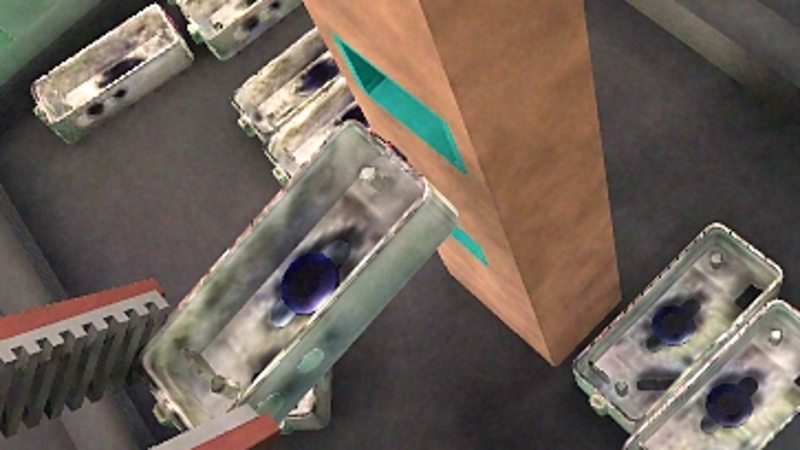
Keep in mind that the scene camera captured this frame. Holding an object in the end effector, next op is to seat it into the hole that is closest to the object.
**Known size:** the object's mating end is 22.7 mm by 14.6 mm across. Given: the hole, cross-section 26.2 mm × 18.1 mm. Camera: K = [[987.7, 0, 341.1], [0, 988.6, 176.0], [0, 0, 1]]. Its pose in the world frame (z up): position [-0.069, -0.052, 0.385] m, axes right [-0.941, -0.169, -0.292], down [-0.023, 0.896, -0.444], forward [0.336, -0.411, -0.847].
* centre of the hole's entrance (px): (400, 104)
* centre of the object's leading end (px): (411, 160)
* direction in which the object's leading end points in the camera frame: [0.67, -0.75, -0.02]
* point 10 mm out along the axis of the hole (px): (360, 142)
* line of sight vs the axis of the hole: 78°
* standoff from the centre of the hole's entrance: 7.5 mm
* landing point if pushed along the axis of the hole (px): (442, 129)

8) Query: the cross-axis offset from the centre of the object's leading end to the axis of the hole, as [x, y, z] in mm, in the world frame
[9.8, -7.7, -4.7]

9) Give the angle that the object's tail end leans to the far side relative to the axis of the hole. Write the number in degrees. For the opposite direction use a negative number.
8

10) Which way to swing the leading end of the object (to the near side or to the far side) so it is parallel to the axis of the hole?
far side

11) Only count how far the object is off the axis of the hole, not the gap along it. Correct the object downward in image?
No

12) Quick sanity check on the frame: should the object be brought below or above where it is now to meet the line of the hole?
Above

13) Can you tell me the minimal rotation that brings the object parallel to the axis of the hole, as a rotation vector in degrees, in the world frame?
[7, -6, 1]

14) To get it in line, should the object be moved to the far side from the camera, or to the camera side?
To the far side from the camera, 10.4 mm.

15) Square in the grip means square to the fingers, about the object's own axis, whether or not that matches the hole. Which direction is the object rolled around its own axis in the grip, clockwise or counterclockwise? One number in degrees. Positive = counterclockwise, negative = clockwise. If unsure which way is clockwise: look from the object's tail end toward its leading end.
9

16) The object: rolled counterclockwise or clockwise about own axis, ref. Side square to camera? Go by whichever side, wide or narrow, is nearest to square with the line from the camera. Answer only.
counterclockwise

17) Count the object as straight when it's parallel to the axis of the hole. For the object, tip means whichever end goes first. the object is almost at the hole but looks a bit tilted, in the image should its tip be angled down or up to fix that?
its tip should be angled down.

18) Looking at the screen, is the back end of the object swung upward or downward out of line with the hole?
downward

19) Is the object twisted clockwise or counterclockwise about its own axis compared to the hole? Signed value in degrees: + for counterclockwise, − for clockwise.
6

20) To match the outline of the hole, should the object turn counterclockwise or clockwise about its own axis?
clockwise
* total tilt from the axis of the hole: 9°
